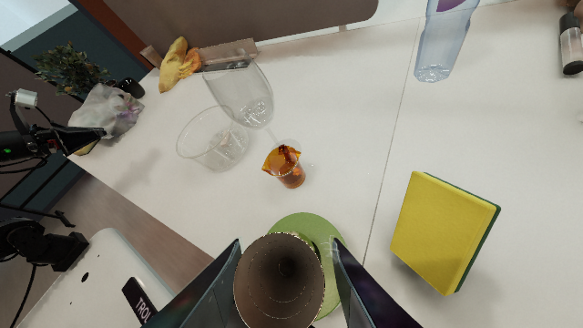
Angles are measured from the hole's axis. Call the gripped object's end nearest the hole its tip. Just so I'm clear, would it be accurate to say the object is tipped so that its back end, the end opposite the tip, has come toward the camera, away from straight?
Yes

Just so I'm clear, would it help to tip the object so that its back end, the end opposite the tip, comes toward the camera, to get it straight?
No

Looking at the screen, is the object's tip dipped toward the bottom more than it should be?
No
